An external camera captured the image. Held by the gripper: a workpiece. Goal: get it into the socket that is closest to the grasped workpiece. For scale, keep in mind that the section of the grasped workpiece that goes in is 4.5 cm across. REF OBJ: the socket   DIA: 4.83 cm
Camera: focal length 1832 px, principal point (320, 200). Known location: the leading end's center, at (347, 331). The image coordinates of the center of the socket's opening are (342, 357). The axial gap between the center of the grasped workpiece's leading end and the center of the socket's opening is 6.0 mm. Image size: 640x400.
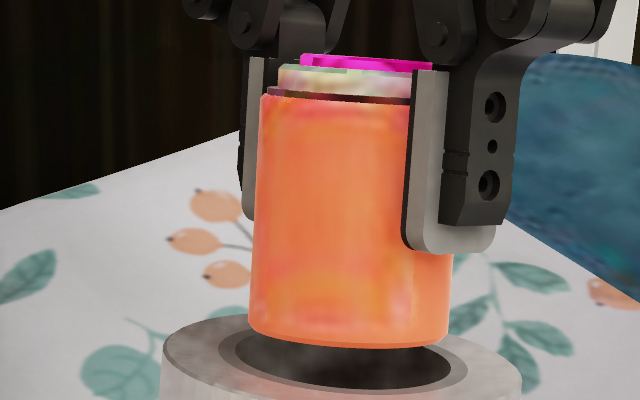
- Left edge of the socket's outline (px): (233, 346)
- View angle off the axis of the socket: 75°
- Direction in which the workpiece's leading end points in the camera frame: [-0.06, 0.99, 0.09]
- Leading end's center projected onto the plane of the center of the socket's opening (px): (345, 357)
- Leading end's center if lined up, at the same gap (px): (345, 331)
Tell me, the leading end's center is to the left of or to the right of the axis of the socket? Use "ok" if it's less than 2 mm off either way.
ok
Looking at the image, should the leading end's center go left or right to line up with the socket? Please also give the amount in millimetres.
0 mm
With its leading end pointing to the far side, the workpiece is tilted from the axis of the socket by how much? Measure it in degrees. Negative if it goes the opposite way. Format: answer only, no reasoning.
-5
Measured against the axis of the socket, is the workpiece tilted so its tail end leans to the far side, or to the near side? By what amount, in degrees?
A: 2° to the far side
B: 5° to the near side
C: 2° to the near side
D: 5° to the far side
D
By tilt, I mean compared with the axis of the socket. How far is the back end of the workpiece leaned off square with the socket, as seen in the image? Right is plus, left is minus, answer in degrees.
-2°
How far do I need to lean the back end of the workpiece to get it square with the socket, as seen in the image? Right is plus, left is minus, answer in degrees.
2°
